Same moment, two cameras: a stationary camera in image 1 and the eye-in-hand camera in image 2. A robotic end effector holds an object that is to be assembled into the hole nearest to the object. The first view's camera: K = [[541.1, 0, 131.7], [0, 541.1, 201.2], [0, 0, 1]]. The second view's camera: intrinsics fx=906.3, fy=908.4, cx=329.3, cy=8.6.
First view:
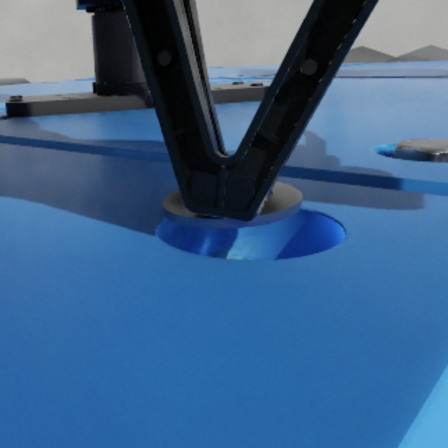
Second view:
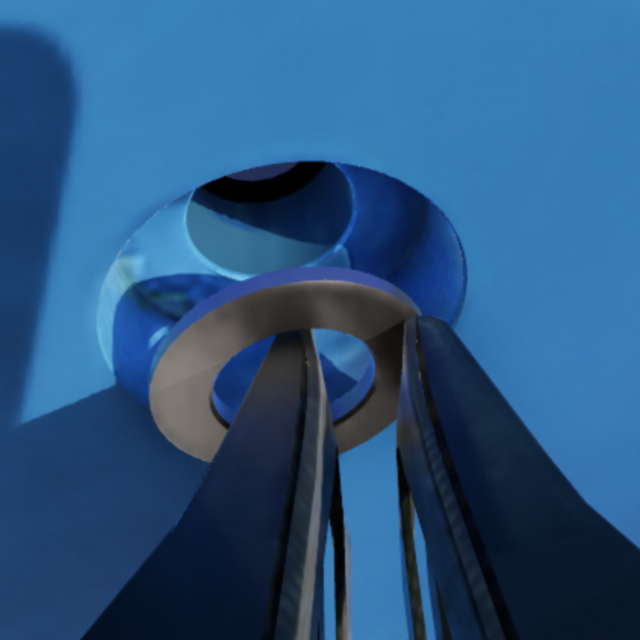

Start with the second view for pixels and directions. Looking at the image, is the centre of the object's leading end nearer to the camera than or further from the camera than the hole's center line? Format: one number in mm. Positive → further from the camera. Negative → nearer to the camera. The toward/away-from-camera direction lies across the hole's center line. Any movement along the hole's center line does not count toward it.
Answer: 3.7
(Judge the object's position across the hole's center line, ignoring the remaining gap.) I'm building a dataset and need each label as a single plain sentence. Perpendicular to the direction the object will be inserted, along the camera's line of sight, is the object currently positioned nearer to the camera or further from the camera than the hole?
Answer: It is positioned further from the camera.
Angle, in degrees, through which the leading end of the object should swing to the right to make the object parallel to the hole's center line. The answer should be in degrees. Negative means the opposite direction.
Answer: 1
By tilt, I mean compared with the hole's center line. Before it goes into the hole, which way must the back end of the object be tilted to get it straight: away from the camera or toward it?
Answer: The back end must be tilted 3° toward the camera.
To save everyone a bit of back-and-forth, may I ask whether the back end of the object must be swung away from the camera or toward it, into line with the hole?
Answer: Toward
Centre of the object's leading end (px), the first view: (231, 207)
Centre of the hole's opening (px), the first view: (247, 226)
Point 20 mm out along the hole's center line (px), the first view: (248, 135)
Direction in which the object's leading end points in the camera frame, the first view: [0.11, 0.96, 0.26]
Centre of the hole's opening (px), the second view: (288, 309)
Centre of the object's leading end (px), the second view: (291, 364)
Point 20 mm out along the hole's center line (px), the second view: (318, 478)
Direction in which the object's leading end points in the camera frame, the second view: [-0.19, -0.52, 0.83]
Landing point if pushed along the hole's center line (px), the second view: (286, 334)
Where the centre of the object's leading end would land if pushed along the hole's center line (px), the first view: (231, 225)
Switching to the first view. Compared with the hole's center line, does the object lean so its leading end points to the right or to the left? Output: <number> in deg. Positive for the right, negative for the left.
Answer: 3
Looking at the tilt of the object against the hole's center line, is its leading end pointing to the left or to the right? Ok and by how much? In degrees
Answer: Right, 3°
